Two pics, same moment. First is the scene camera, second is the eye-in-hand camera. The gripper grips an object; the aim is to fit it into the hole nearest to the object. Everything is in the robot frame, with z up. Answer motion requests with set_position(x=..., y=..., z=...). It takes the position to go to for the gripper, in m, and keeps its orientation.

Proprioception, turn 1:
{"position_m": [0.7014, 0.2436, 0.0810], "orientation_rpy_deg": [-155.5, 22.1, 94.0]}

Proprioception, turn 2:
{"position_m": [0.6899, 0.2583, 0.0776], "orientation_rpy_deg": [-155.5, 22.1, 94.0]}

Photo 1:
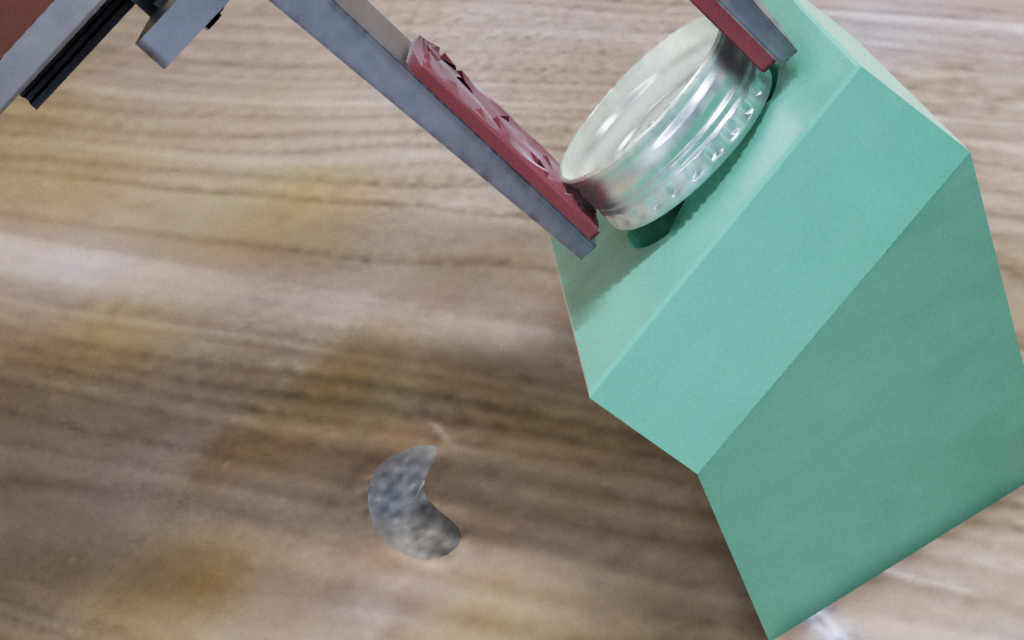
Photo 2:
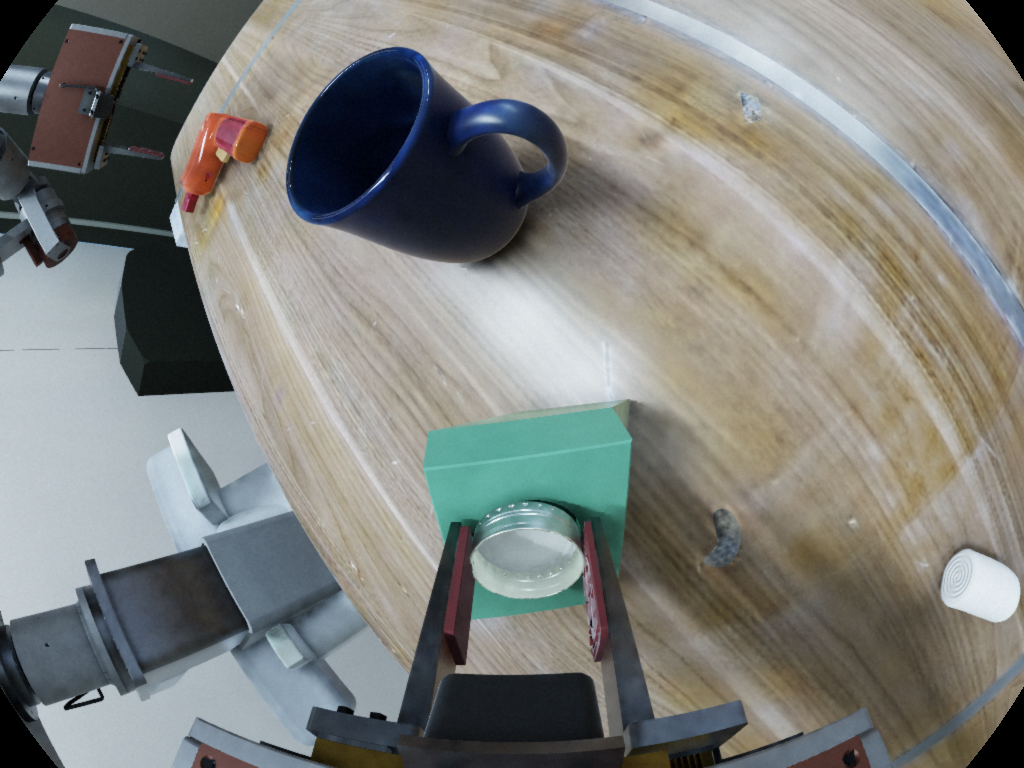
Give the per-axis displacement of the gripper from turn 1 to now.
[-0.0115, 0.0147, -0.0034]

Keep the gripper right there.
set_position(x=0.6899, y=0.2583, z=0.0776)
